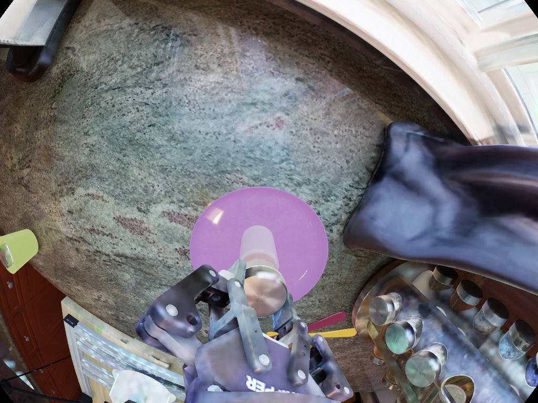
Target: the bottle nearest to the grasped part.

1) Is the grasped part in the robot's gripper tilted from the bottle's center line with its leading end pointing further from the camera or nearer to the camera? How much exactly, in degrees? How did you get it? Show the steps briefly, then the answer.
Leading end at (259, 287)
10 mm back along its center line: (260, 294)
If it were straight, that would be at (260, 294)
The difference has a component of 0.2 px nearer to the camera
At about 0.95 px/mm, that's 0.2 / 0.95 = 0.2 mm
Its rear end leans asin(0.2 / 10) = 1° that way, so its leading end points further from the camera
=> 1° further

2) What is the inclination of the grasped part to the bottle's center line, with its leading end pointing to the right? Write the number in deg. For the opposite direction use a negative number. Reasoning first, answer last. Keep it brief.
Leading end at (259, 287)
10 mm back along its center line: (260, 294)
If it were straight, that would be at (260, 294)
The difference has a component of 0.2 px to the right
At about 1.23 px/mm, that's 0.2 / 1.23 = 0.2 mm
Its rear end leans asin(0.2 / 10) = 1° that way, so its leading end points to the left
=> -1

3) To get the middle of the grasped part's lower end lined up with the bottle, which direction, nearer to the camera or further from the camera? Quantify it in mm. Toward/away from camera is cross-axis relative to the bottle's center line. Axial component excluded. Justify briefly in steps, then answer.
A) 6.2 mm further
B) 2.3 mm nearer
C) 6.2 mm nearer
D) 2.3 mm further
Leading end at (259, 287), bottle at (258, 274)
Gap along the axis ≈ 32.1 mm
Pushed straight on, it lands at (259, 268)
Its miss has a component of 5.3 px nearer to the camera
Scale that way ≈ 0.85 px/mm
Offset = 5.3 / 0.85 = 6.2 mm
=> A
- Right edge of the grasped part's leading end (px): (285, 286)
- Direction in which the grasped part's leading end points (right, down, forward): [-0.08, -0.21, 0.97]
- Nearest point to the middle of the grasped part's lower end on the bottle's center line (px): (259, 293)
